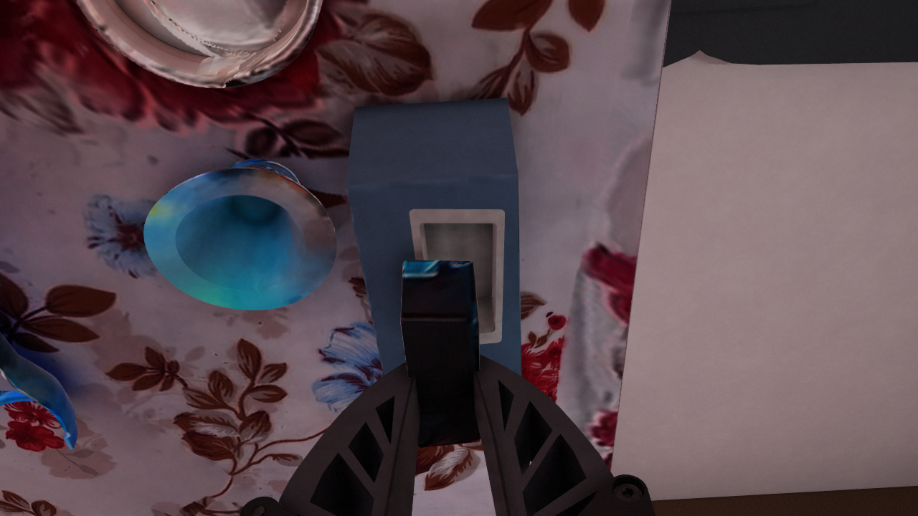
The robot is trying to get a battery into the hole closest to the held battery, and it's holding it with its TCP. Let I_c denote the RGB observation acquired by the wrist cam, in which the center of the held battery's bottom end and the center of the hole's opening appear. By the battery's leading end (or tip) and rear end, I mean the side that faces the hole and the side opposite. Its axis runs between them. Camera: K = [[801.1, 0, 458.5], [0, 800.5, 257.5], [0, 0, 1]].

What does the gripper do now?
Tilt the battery's rear end 8° farther from the camera, pivoting on its leading end. Move the battery 5.6 mm right and 2.0 mm closer to the camera. Then push it straight in.
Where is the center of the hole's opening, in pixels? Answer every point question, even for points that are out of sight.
(463, 282)
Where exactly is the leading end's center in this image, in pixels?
(444, 321)
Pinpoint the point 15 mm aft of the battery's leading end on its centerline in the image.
(445, 357)
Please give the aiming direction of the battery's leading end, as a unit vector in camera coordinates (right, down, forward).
[-0.03, -0.56, 0.83]
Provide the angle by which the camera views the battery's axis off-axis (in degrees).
39
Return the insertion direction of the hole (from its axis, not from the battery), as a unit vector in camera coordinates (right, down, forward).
[-0.03, -0.67, 0.74]
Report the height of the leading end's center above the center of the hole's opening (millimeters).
13.2
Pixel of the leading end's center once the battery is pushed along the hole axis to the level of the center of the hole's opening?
(443, 287)
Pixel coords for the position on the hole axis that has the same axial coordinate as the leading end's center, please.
(464, 315)
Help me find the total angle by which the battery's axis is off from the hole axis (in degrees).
8
